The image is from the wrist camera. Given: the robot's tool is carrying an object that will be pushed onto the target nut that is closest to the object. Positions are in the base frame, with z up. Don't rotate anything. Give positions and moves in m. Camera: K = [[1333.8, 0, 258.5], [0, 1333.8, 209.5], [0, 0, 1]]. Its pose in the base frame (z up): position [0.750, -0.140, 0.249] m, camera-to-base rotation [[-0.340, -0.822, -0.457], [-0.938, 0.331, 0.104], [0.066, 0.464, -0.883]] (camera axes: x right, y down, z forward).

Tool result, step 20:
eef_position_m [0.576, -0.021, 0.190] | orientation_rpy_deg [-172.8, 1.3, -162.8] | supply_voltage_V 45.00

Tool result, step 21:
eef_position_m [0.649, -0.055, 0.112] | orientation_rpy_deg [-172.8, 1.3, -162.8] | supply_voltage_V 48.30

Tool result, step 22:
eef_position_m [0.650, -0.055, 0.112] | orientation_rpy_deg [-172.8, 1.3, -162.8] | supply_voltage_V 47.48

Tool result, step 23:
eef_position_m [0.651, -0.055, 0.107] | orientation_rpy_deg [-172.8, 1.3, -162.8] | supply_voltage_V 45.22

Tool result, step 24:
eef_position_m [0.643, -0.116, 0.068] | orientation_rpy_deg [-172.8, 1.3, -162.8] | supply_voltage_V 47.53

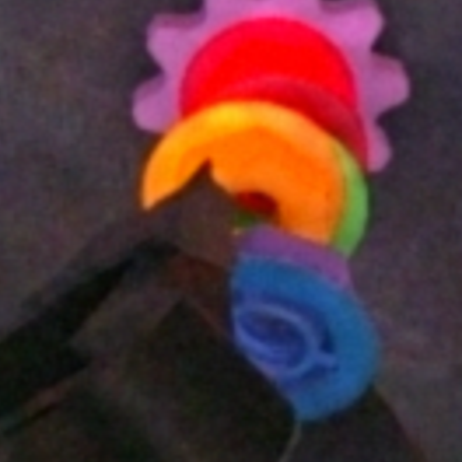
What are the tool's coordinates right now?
[0.643, -0.116, 0.068]
